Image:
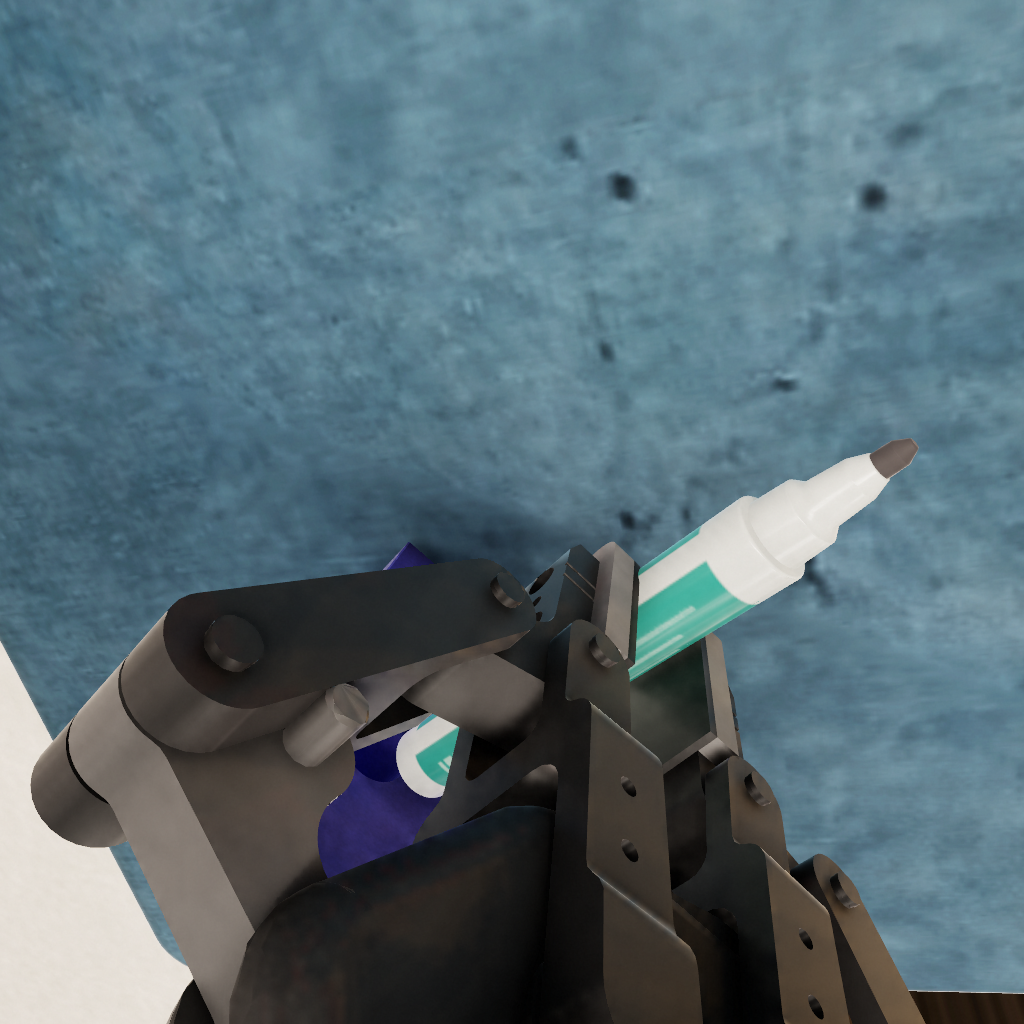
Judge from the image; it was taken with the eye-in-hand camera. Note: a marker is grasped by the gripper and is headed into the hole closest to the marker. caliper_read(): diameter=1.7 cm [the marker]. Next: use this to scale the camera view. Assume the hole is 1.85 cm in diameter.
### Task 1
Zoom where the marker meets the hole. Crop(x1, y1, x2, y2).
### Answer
crop(280, 720, 510, 950)
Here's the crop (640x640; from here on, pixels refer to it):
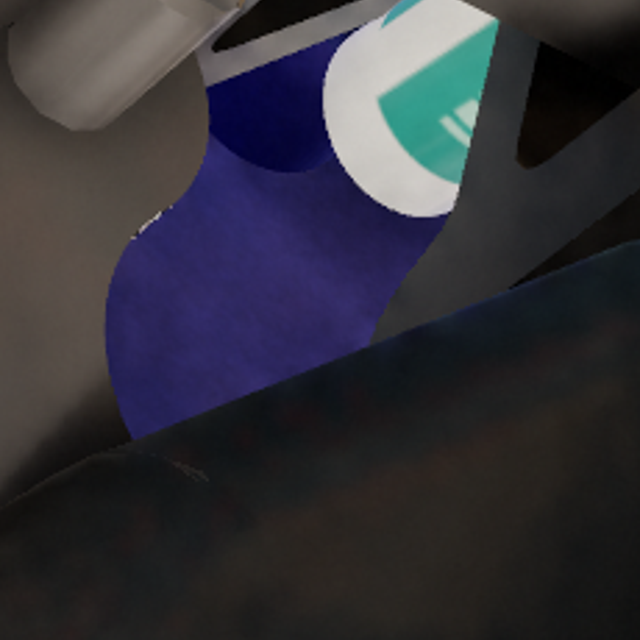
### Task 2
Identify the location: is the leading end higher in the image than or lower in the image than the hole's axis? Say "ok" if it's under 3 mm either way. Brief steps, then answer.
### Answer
Leading end at (404, 120), hole at (264, 77)
Gap along the axis ≈ 11.8 mm
Pushed straight in, it lands at (326, 188)
Its miss has a component of 123.3 px down in the image
Scale that way ≈ 11.36 px/mm
Offset = 123.3 / 11.36 = 10.9 mm
Answer: Lower
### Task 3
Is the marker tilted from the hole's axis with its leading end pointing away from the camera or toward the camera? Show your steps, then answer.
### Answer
If it were straight, the marker would be seen about 48° from end-on
It's seen about 41° from end-on
Its back end leans 48 - 41 = 7° toward the camera, so its leading end points away from the camera
Answer: Away
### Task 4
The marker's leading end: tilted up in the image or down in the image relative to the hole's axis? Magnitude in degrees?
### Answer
5 degrees up
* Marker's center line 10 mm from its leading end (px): (472, 75)
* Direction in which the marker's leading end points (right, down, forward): [-0.63, 0.54, 0.57]
